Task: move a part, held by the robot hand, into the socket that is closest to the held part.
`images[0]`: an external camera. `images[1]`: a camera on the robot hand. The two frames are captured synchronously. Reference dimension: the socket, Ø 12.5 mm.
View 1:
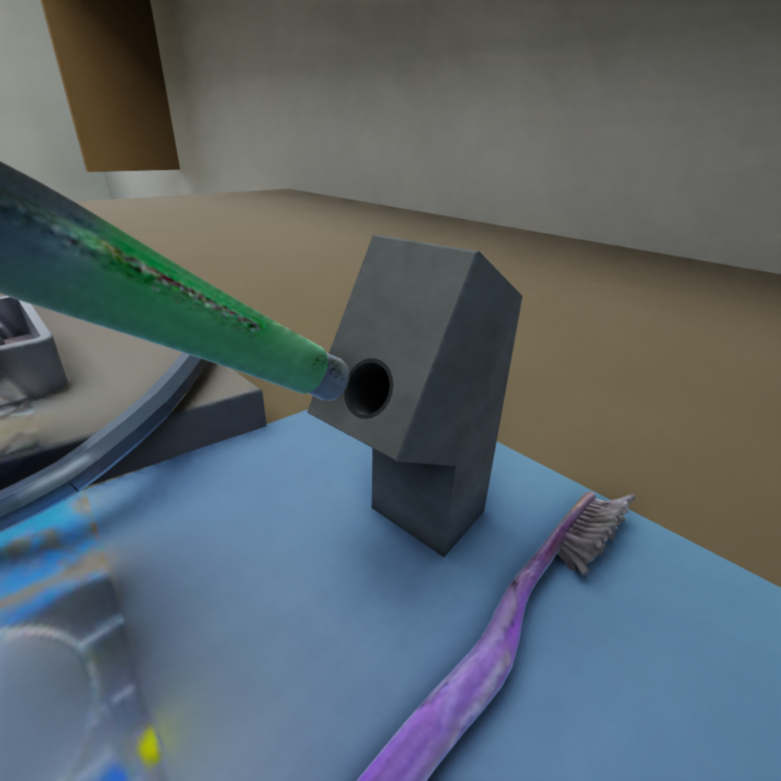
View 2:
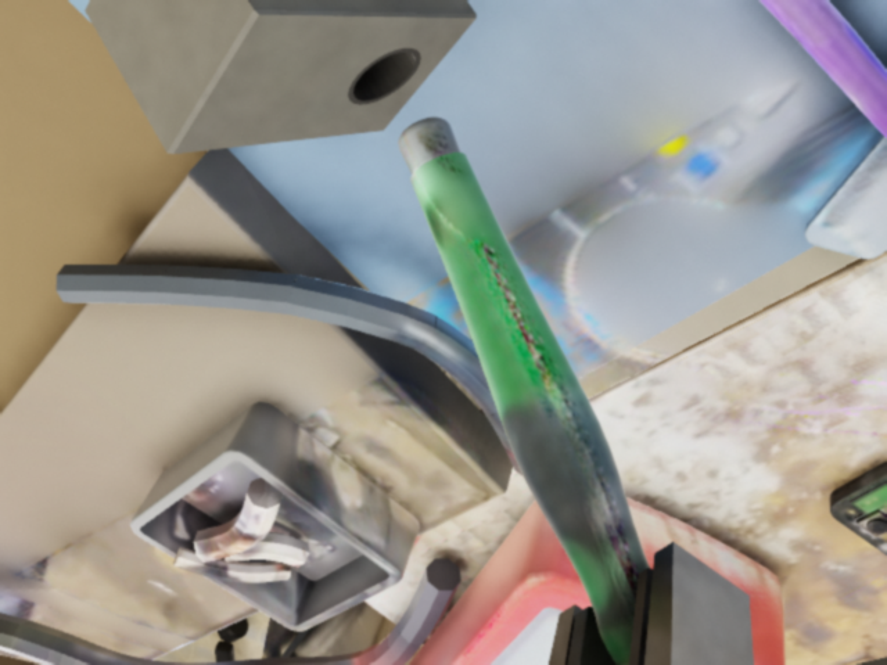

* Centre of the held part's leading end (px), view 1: [336, 381]
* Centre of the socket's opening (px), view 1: [367, 388]
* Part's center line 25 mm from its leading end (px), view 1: [239, 338]
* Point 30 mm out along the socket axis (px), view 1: [270, 360]
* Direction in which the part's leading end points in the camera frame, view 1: [0.60, 0.29, 0.74]
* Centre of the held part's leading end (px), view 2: [420, 127]
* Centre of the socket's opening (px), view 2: [384, 77]
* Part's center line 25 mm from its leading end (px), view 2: [477, 256]
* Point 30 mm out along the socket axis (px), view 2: [474, 216]
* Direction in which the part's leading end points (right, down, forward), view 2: [-0.39, -0.90, 0.18]
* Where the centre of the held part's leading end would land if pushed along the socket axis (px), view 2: [387, 75]
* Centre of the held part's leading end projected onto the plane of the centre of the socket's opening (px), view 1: [367, 390]

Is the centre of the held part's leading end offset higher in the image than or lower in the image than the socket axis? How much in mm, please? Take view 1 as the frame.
0.5 mm lower

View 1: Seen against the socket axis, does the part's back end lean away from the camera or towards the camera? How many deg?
6° away

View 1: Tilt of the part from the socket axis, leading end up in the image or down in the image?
Down

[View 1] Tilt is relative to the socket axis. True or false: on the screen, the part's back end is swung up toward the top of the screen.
True

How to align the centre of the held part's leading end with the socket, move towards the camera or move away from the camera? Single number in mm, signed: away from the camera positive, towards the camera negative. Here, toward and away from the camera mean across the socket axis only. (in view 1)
0.2
